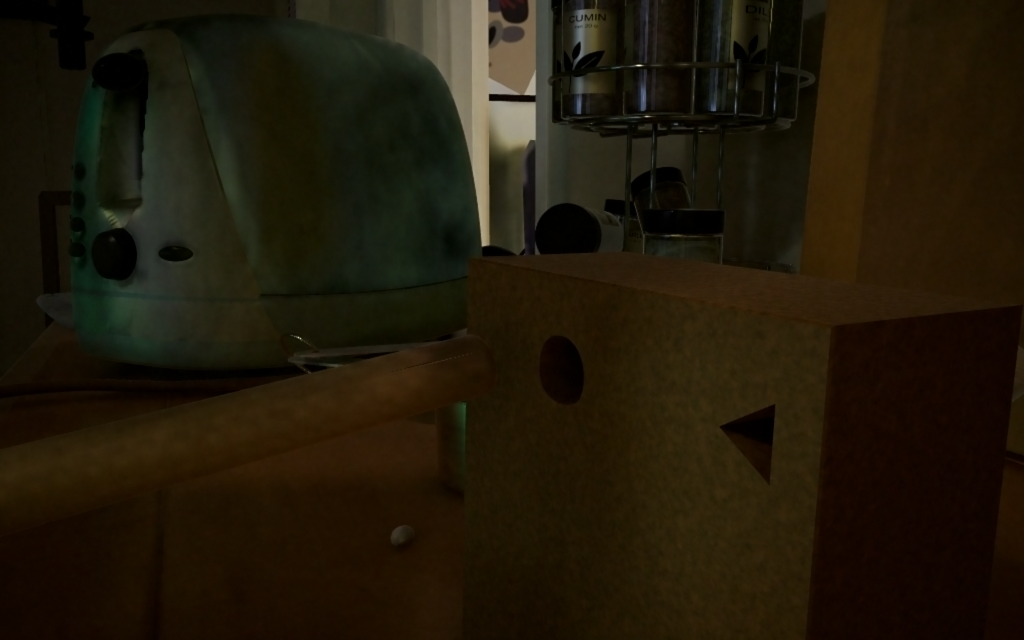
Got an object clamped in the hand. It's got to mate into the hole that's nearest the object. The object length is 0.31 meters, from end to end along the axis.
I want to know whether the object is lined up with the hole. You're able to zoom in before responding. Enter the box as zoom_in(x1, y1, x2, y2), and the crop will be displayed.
zoom_in(290, 140, 720, 570)
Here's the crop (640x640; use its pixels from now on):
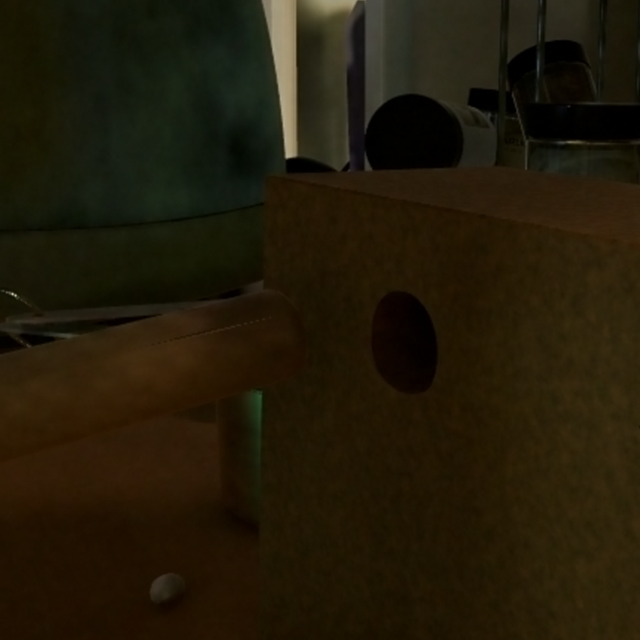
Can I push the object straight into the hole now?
No. Tilt the object's back end 7° toward the top of the picture and 2° to the near side, pivoting on its leading end. Shift the object 3.0 mm toward the bottom of the picture. Then slide it straight in.
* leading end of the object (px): (294, 331)
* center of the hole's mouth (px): (403, 345)
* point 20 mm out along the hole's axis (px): (256, 362)
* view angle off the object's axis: 62°
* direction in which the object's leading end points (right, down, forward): [0.84, -0.20, 0.50]
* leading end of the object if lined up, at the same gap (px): (295, 358)
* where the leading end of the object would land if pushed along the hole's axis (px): (401, 320)
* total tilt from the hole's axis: 8°
